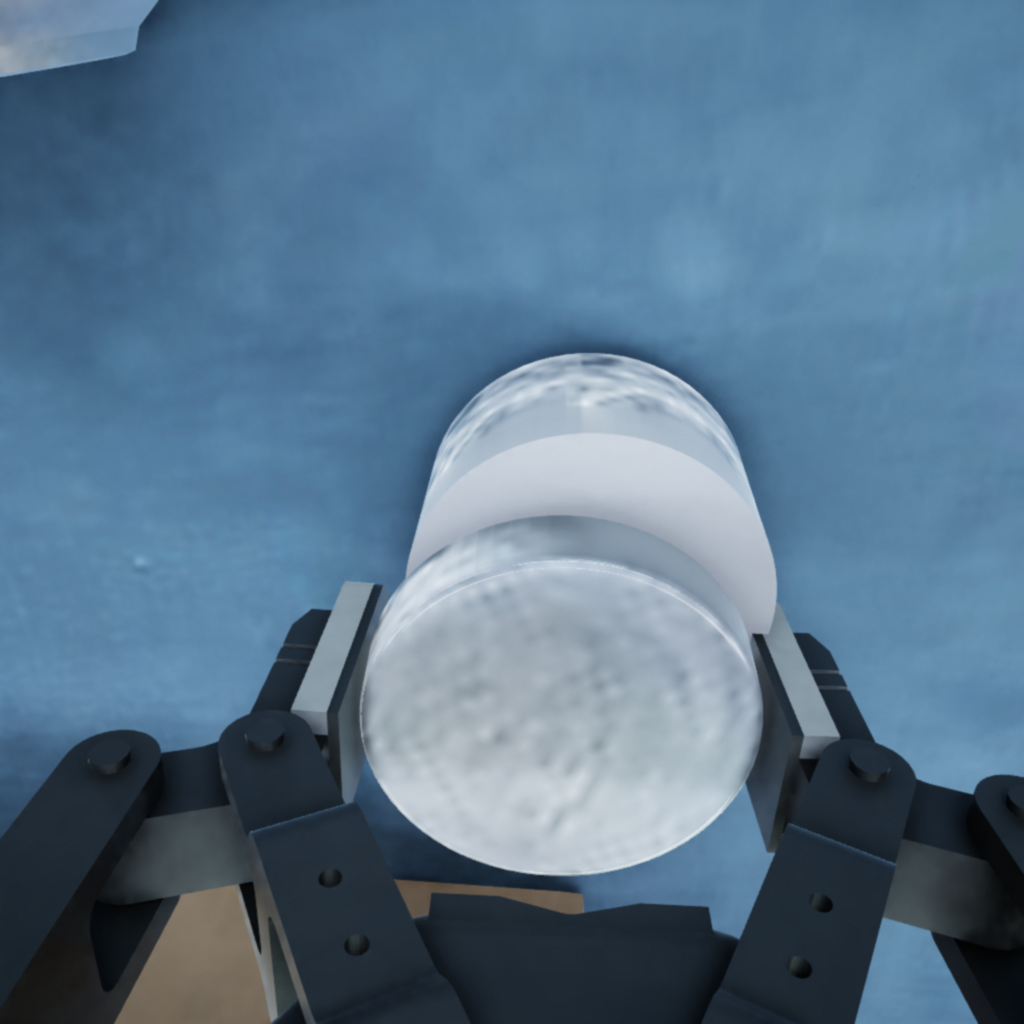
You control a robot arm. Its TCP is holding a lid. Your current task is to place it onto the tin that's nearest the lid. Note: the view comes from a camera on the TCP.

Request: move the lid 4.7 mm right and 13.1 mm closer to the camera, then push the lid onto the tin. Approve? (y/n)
Yes. It's already straight, so go ahead.
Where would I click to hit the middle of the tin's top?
(588, 602)
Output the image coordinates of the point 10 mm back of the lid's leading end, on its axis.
(559, 724)
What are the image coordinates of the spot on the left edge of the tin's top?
(404, 601)
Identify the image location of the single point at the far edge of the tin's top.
(587, 744)
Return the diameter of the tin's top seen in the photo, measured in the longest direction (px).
372
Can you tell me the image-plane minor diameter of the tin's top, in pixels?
306
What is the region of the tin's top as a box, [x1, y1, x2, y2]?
[406, 432, 777, 744]
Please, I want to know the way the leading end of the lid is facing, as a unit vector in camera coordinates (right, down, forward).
[0.03, -0.46, 0.89]
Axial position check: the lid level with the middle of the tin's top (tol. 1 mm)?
No
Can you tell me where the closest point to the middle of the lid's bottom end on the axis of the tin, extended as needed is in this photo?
(589, 616)
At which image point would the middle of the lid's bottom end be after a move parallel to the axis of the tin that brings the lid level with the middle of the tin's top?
(559, 668)
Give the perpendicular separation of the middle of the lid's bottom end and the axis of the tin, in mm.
13.9
